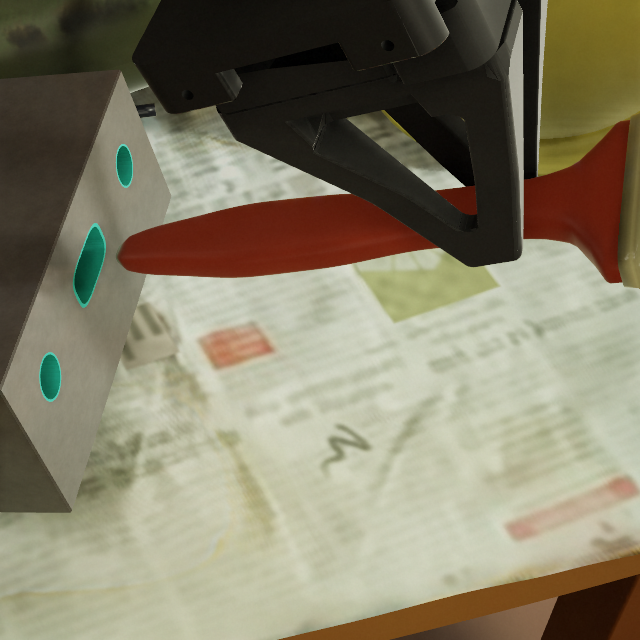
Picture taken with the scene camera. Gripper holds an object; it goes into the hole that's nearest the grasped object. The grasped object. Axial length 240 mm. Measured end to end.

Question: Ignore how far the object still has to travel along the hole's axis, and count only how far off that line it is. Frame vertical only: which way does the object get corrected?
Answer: Toward the bottom
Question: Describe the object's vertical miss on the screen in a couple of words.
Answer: Too far up
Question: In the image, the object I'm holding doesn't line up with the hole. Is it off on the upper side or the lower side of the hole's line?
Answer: upper
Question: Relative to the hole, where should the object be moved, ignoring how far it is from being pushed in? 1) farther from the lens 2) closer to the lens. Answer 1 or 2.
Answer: 2
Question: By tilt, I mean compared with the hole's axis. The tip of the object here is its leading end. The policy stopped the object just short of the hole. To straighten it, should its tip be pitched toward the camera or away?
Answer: Its tip should be pitched toward the camera.
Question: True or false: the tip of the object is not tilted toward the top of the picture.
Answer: True
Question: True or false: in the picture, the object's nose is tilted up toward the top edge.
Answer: False
